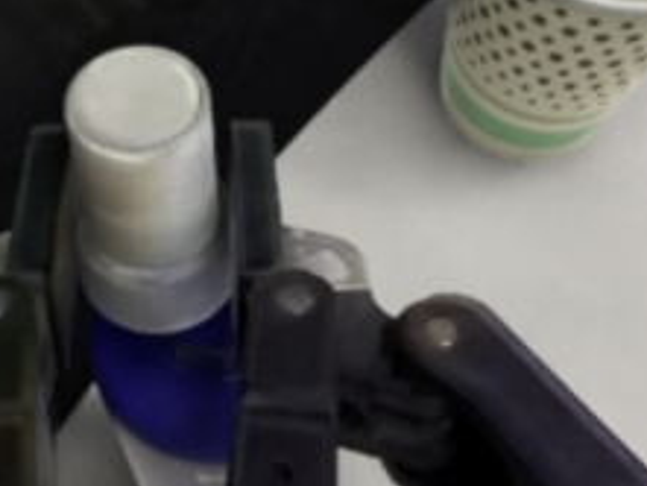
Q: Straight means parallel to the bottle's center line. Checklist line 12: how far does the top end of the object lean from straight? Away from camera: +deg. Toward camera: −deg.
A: 8°
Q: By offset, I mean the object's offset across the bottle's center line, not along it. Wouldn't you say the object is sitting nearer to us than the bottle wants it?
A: No
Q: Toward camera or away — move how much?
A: 4.6 mm toward the camera.
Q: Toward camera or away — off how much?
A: 4.6 mm away from the camera.
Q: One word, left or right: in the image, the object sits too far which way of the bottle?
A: left
